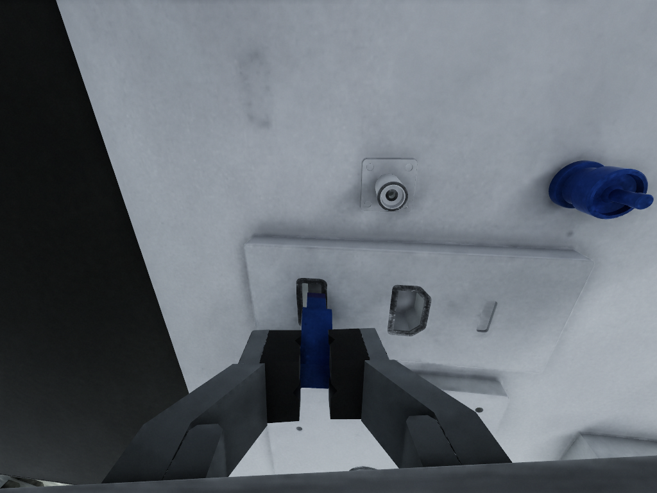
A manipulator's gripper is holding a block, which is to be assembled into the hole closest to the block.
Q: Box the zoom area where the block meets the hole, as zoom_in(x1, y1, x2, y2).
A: zoom_in(260, 220, 420, 380)
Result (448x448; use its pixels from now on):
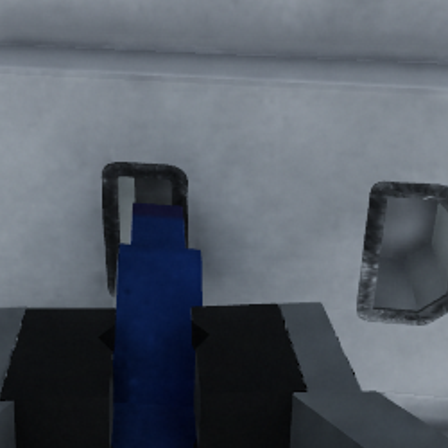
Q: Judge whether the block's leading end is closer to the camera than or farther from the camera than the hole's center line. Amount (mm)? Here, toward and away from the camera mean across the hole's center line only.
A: Closer, 0.5 mm
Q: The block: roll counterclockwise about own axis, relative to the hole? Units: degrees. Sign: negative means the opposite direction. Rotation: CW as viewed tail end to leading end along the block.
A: -8
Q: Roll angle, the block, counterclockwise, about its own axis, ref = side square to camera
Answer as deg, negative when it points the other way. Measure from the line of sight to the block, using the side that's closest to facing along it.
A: -6
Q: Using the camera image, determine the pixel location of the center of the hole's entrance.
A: (145, 236)
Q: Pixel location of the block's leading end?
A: (150, 258)
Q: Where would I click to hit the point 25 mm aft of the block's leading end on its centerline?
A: (152, 423)
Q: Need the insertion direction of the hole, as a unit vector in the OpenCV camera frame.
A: [0.12, -0.41, 0.91]
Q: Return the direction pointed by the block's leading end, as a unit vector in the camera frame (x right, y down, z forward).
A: [-0.06, -0.44, 0.90]
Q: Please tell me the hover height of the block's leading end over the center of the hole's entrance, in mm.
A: 4.8 mm
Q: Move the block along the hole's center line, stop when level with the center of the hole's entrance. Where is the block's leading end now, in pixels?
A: (156, 236)
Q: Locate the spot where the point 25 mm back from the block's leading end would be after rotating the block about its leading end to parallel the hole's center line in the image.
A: (109, 416)
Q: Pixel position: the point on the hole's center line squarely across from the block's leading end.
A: (139, 258)
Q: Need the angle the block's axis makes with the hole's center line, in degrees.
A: 10°
